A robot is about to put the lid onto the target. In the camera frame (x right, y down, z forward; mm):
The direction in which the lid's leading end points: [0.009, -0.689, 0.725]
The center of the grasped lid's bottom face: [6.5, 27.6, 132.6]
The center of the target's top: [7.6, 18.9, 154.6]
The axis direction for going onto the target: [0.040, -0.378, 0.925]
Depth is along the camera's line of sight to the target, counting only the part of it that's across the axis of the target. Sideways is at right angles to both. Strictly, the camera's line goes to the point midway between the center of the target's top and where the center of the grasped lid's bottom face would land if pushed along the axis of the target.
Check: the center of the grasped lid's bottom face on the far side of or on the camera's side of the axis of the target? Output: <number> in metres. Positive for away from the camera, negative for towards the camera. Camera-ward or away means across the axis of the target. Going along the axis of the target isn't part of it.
-0.0002
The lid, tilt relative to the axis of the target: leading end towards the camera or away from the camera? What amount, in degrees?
21° towards
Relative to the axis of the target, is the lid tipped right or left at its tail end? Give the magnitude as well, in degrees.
1° right
